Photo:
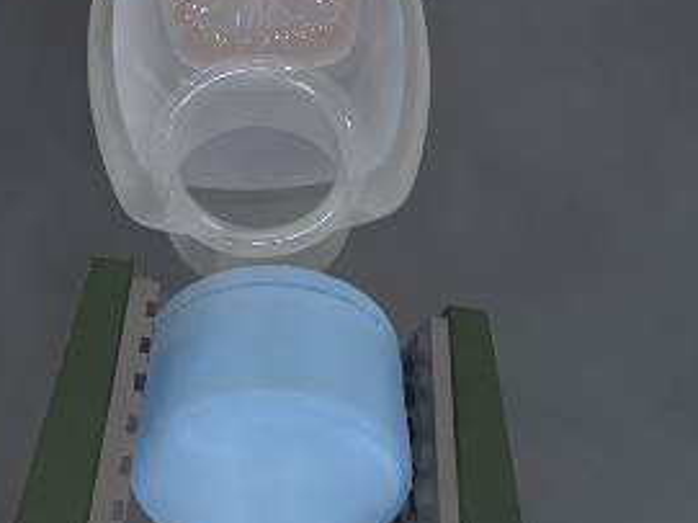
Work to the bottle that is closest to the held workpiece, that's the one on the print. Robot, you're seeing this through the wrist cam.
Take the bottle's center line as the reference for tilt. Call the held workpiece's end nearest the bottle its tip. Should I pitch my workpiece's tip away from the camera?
Yes.

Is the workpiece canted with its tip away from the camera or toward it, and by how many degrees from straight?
Tip toward the camera, 12°

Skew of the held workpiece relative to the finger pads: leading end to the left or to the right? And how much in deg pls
0°

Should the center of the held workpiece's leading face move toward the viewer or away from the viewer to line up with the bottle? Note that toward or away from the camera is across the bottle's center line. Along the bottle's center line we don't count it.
Toward

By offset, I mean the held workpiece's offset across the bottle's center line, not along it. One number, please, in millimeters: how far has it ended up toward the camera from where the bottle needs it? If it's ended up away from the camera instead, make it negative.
-13 mm
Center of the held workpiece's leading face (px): [271, 355]
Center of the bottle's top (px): [258, 162]
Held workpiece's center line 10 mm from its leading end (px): [270, 422]
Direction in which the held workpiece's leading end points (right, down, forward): [0.03, -0.60, 0.80]

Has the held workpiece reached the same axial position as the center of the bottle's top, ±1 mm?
No
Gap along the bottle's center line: 30 mm
